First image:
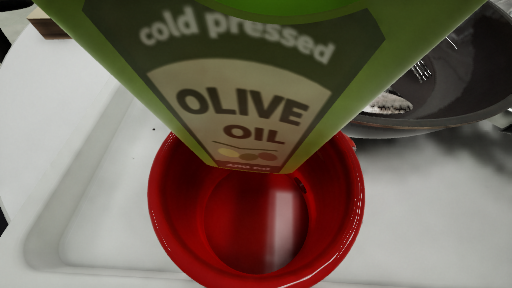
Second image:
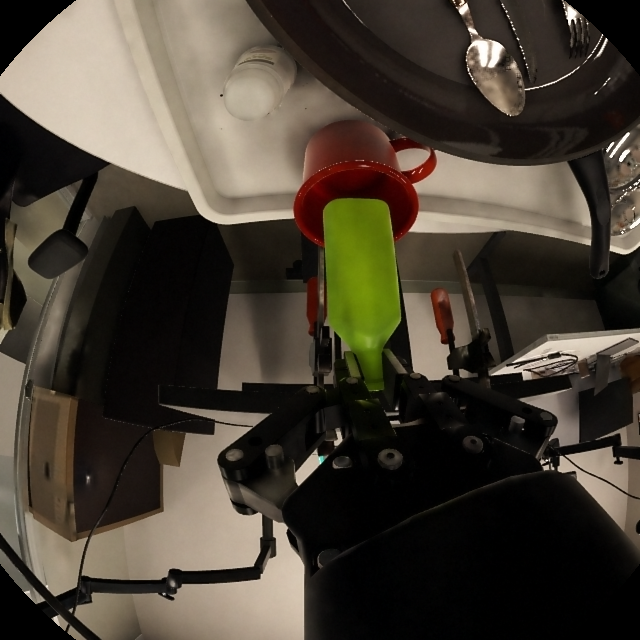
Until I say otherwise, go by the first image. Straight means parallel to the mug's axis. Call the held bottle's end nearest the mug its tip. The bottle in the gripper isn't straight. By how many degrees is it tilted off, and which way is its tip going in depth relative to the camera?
16°, tip away from the camera
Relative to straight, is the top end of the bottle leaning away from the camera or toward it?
It leans 16 degrees toward the camera.
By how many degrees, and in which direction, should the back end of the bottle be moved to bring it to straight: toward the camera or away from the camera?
16°, away from the camera
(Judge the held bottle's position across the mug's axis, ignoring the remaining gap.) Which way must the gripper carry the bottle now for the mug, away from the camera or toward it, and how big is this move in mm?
Toward the camera, 10.9 mm.
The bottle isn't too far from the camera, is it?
Yes, it is.
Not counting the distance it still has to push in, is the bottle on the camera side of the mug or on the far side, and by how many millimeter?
On the far side, 10.9 mm.
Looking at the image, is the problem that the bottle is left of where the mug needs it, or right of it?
It's left of it.
